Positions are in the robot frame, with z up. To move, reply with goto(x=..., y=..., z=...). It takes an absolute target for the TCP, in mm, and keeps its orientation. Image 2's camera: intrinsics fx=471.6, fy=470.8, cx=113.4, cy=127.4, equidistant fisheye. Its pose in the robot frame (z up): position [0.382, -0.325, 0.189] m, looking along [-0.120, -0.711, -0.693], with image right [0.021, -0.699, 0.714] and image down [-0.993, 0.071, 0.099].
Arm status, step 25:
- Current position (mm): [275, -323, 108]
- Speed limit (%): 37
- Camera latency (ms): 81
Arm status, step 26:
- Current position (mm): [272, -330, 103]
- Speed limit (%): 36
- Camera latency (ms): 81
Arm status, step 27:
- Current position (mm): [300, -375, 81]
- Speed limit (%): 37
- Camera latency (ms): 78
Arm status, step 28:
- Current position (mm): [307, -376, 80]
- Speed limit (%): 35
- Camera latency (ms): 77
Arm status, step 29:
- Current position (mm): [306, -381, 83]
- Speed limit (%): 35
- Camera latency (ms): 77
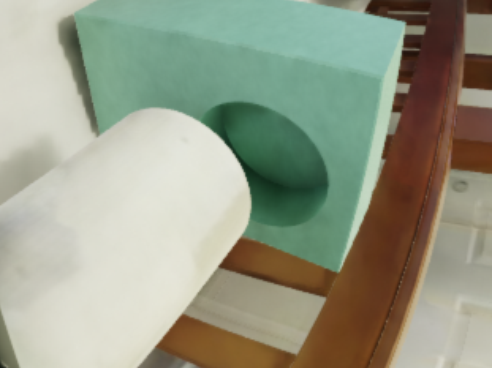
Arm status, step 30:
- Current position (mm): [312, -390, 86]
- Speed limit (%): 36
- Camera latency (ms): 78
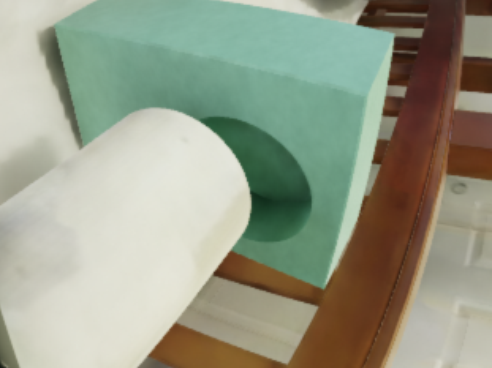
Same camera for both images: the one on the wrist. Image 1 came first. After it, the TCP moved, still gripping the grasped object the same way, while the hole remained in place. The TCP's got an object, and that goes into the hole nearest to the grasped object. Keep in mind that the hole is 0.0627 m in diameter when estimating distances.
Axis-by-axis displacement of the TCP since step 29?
[6, -9, 3]
